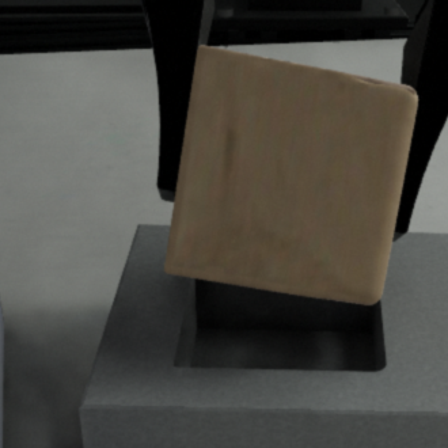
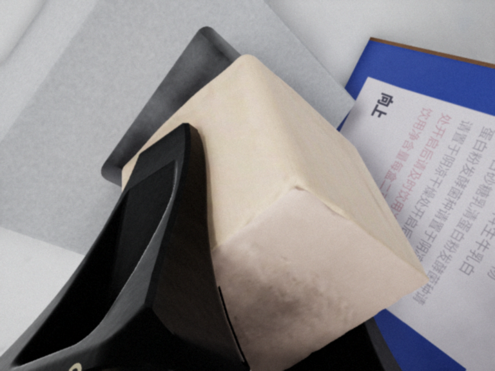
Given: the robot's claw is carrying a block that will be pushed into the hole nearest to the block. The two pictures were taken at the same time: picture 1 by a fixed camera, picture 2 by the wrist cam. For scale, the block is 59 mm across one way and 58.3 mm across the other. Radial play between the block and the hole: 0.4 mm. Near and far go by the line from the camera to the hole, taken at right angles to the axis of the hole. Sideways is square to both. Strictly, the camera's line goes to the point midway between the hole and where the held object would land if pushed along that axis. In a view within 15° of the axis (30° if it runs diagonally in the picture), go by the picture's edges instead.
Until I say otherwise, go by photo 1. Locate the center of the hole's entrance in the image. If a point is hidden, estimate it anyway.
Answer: (283, 313)

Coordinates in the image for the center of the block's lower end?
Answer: (272, 277)

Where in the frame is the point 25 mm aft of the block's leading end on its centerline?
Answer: (286, 192)

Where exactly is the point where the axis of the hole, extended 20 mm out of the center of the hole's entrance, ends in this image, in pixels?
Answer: (284, 255)

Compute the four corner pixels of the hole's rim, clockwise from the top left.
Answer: (194, 263), (377, 268), (387, 372), (172, 367)

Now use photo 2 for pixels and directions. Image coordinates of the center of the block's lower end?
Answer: (241, 156)

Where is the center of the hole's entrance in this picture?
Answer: (211, 140)

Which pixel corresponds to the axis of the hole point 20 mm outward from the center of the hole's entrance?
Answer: (241, 164)

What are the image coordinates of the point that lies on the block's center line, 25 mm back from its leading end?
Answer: (256, 207)

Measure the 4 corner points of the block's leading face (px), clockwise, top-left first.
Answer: (116, 167), (245, 43), (355, 146), (238, 237)

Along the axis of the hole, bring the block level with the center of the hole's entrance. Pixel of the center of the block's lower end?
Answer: (220, 140)

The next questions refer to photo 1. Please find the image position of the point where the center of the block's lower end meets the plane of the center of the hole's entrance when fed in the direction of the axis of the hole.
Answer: (271, 316)

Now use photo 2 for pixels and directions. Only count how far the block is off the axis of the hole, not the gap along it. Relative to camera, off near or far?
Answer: Far

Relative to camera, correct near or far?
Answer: Near

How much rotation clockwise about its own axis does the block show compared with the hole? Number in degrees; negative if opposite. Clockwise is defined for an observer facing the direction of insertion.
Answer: -1.1

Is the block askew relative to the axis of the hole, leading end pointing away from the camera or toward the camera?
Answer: away

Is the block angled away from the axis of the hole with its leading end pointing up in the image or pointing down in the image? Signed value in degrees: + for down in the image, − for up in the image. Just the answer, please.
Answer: -22.7

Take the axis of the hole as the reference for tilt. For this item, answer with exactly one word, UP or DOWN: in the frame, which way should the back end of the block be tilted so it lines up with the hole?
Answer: UP

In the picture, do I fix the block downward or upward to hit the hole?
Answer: Fix it downward in the picture.

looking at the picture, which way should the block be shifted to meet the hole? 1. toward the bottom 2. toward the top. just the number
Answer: 1

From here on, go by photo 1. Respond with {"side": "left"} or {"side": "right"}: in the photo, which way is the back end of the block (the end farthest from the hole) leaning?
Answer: {"side": "right"}

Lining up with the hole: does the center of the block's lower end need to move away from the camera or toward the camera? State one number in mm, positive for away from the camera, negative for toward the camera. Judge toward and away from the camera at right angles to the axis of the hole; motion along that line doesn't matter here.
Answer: +1.9

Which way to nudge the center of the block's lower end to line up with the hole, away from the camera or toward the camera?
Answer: away
